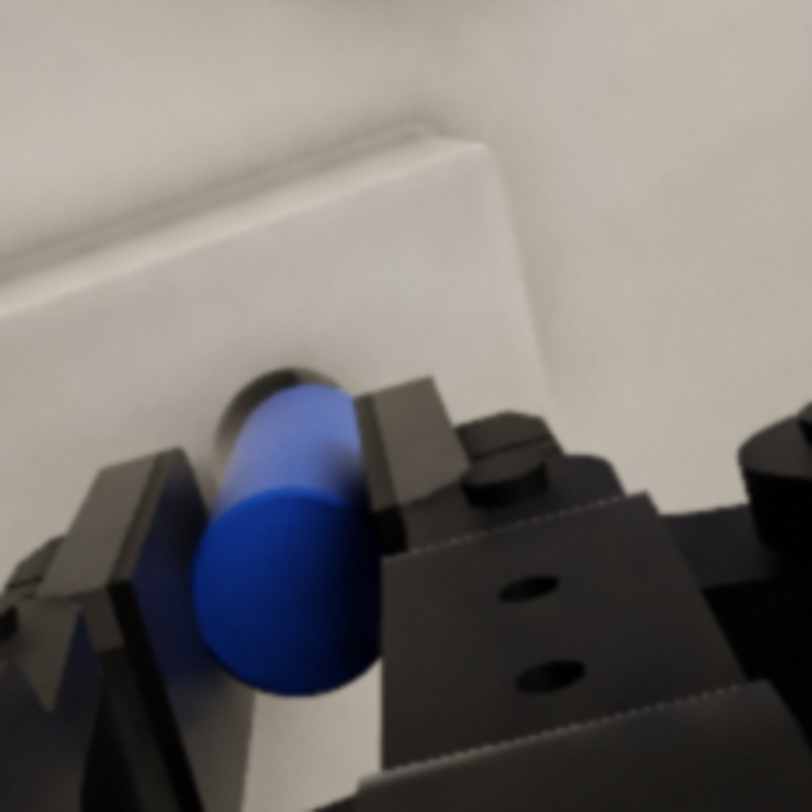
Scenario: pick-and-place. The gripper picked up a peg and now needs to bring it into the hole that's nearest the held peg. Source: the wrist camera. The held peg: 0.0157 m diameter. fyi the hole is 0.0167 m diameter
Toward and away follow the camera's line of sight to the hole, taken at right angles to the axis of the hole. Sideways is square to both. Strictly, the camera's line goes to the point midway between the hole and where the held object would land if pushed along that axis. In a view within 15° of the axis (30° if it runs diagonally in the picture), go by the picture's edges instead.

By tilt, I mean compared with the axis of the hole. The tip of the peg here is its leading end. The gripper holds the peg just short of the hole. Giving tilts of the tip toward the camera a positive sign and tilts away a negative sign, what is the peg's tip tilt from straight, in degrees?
-25°
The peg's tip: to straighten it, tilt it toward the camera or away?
Toward, by 25°.
